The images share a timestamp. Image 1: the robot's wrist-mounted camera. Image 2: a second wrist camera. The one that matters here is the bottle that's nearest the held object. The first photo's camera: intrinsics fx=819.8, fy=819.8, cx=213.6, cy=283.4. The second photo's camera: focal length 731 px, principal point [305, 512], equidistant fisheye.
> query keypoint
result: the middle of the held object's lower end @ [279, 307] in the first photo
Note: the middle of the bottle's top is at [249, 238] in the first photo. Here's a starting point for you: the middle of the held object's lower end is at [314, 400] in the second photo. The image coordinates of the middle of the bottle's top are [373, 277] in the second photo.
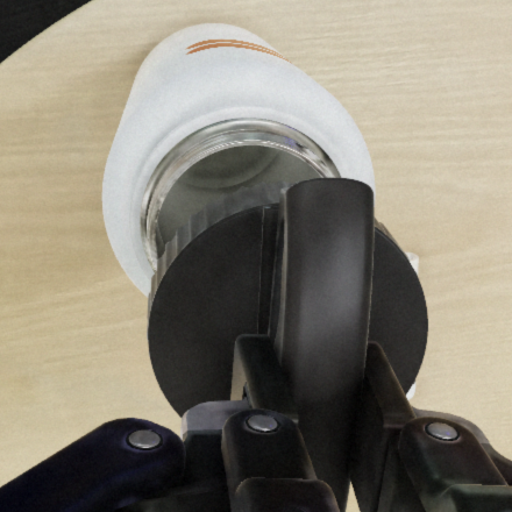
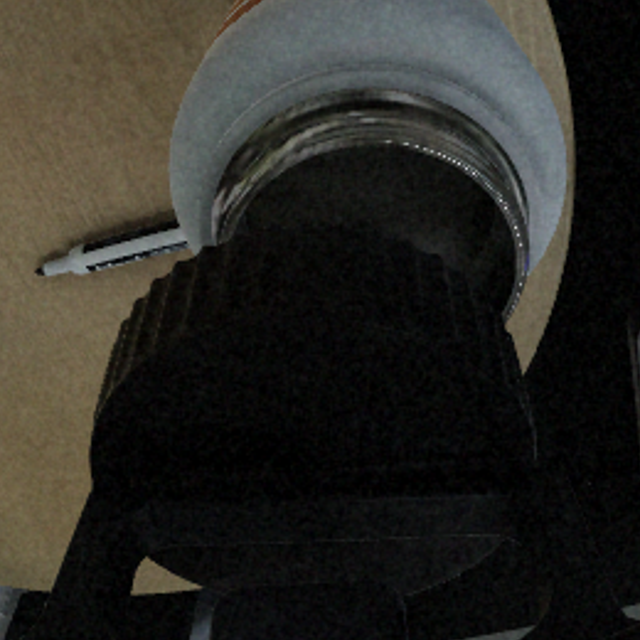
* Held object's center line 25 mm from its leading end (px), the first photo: [291, 346]
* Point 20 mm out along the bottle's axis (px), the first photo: [256, 261]
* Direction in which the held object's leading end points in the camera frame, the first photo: [-0.04, -0.34, 0.94]
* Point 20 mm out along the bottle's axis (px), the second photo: [376, 347]
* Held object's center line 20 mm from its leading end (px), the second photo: [313, 494]
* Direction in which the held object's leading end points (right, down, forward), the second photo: [0.02, -0.80, 0.60]
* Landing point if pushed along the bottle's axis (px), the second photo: [319, 307]
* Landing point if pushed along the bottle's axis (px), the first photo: [268, 274]

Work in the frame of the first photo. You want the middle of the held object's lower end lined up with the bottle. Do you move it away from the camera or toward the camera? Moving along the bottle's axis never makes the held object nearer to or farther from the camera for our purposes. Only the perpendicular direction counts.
Toward

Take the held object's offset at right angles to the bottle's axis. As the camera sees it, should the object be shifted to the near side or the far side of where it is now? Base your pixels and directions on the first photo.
the near side

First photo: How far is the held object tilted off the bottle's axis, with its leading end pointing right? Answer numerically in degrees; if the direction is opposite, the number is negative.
0.3

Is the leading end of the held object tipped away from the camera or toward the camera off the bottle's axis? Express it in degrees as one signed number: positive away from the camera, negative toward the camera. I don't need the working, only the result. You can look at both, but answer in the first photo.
1.5

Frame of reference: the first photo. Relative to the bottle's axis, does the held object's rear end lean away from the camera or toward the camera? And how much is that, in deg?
Toward, 1.5 degrees
